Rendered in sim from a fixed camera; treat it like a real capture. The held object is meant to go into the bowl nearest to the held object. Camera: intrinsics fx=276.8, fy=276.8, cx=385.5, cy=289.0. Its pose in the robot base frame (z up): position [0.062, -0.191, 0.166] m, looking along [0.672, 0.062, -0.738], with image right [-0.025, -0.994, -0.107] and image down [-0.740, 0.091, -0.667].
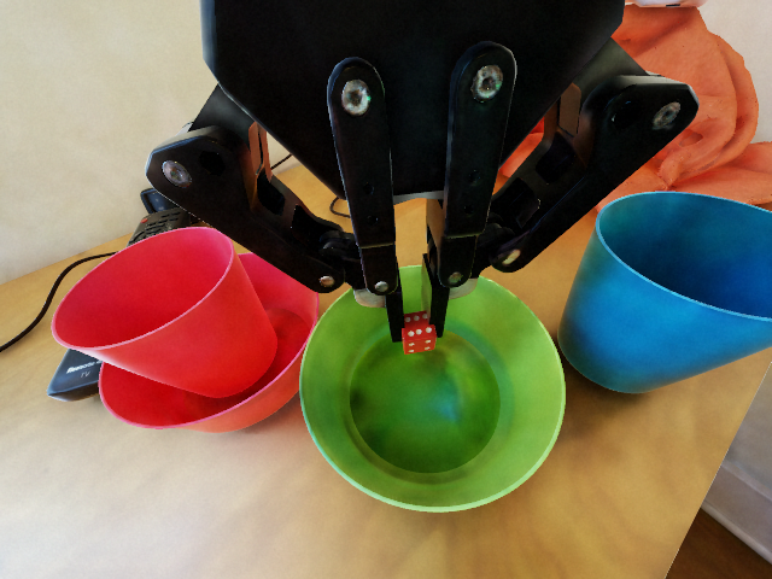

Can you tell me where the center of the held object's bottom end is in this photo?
[416, 338]
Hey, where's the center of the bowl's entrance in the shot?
[423, 351]
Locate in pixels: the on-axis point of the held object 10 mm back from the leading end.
[417, 329]
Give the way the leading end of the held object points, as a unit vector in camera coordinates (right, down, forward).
[0.09, 0.57, 0.82]
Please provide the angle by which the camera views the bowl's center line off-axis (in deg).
29°
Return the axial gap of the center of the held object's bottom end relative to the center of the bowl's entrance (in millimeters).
1.0 mm
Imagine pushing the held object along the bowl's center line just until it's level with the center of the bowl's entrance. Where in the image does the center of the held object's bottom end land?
[417, 340]
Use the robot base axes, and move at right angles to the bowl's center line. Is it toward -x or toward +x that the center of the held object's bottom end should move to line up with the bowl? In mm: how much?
-x, 6.8 mm
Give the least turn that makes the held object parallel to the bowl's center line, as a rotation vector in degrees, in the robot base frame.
[-1, 8, 0]
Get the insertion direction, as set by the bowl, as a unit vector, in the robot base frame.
[0.00, 0.00, -1.00]
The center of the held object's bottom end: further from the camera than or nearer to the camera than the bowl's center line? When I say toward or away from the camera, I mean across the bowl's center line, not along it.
further
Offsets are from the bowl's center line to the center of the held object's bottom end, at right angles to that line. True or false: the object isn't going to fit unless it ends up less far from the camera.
True
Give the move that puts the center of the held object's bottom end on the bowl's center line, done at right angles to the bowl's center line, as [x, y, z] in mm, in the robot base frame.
[-6.8, -2.4, 0.0]
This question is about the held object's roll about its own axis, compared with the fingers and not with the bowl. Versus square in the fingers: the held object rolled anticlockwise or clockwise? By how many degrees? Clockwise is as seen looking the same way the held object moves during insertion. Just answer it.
anticlockwise, 4°
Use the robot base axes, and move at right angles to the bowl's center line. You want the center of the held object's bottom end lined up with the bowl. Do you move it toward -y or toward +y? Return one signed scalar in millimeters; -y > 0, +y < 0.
2.4
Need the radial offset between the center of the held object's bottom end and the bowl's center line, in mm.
7.2 mm
